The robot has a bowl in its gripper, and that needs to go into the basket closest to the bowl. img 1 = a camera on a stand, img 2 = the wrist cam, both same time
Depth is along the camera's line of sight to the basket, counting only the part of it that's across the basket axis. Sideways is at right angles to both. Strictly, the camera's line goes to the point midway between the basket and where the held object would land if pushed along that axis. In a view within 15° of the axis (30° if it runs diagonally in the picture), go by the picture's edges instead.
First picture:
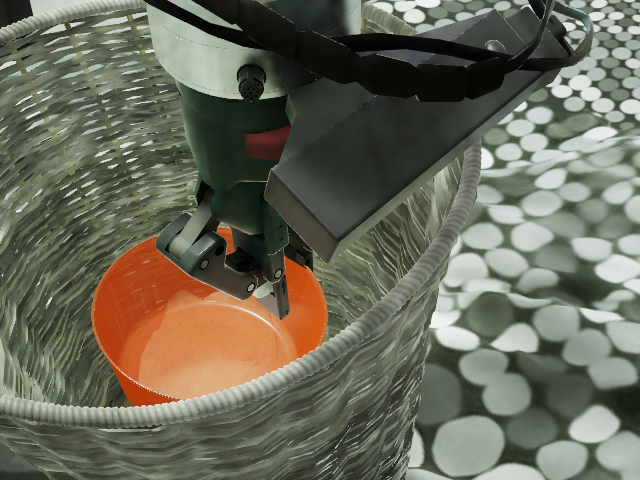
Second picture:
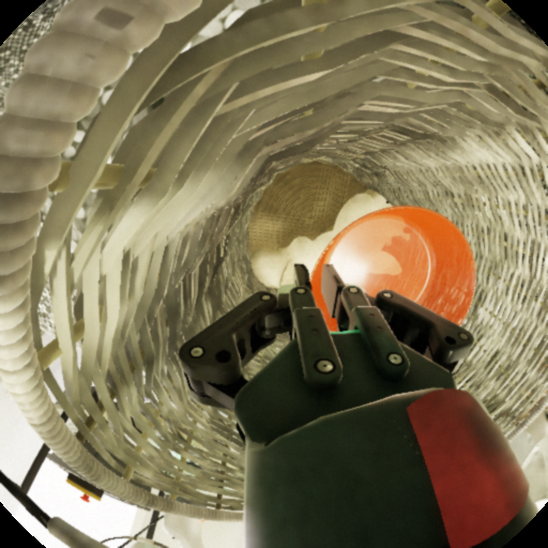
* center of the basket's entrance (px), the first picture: (216, 344)
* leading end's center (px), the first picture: (209, 365)
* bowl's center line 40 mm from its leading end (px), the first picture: (210, 317)
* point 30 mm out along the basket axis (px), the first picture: (211, 308)
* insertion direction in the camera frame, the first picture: [0.01, 0.70, 0.71]
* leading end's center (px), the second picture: (380, 273)
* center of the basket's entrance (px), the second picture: (355, 284)
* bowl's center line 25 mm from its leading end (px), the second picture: (389, 287)
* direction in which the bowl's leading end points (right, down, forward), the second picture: [0.13, -0.38, 0.92]
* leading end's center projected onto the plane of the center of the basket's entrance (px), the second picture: (377, 269)
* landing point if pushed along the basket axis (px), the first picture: (210, 375)
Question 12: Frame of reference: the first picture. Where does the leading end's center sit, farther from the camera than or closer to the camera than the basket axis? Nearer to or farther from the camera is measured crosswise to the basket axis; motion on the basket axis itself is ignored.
closer
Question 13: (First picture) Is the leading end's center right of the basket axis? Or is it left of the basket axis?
left
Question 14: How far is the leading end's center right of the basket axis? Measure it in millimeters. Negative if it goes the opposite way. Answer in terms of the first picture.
-5.3
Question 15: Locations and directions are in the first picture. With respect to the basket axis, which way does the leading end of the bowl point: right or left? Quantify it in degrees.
left, 6°
